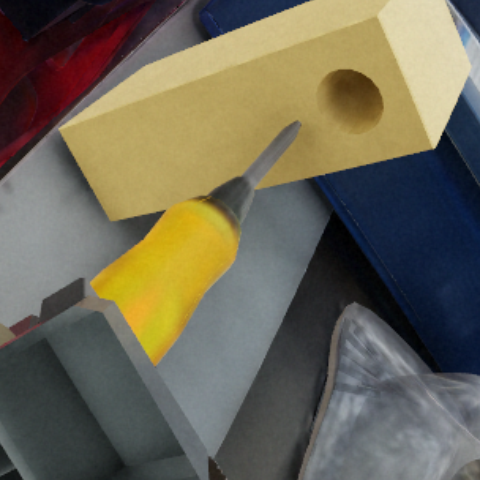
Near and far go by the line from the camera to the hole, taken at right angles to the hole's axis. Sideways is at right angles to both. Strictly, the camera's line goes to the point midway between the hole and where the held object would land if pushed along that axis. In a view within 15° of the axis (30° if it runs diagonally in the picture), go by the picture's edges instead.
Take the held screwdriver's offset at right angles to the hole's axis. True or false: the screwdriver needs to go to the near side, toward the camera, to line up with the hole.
True

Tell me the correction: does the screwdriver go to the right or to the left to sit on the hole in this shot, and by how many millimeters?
To the right, 5.5 millimeters
